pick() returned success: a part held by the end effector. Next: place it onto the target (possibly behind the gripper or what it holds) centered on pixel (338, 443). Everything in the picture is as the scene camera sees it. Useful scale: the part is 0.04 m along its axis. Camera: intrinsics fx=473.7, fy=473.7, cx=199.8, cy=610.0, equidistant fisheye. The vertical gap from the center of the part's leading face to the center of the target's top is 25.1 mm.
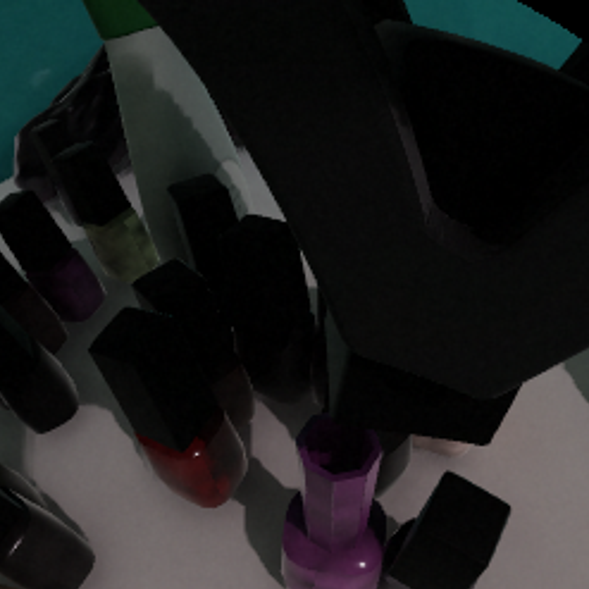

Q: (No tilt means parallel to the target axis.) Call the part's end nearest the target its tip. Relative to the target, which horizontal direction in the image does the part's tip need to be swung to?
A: Right

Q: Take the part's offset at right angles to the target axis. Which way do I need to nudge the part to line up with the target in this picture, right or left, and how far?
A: Left, 8.6 mm

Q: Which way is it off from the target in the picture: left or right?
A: Right

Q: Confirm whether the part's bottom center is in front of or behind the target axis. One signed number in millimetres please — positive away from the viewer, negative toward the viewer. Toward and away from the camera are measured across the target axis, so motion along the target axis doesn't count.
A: -3.5

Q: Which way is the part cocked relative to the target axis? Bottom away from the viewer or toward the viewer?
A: toward

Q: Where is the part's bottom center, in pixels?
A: [405, 373]

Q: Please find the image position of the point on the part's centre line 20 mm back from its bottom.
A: [449, 237]

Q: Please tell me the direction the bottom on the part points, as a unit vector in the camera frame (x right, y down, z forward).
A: [0.10, 0.27, 0.96]

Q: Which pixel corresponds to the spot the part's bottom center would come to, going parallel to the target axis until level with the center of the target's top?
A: [386, 468]

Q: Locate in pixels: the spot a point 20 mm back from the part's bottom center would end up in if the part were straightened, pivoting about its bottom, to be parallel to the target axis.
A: [425, 241]
